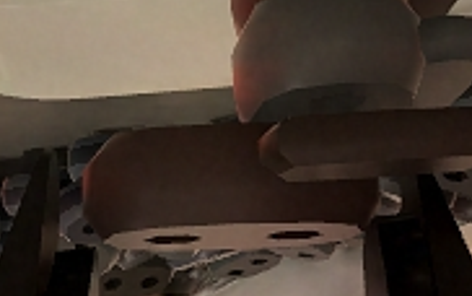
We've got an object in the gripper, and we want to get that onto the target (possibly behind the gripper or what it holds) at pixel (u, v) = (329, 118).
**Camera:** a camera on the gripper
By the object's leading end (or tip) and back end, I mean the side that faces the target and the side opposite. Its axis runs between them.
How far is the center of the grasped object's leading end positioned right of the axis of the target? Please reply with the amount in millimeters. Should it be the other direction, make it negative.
-7.5
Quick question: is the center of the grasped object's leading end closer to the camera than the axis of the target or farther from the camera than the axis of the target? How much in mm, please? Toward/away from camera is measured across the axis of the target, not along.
2.4 mm farther
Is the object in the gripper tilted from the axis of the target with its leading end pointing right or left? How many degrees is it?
1° right
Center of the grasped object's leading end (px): [230, 141]
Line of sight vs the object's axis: 77°
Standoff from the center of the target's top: 0.7 mm
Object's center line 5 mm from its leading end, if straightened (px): [234, 207]
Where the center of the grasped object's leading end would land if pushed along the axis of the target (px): [230, 133]
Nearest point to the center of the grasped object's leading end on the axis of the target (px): [330, 126]
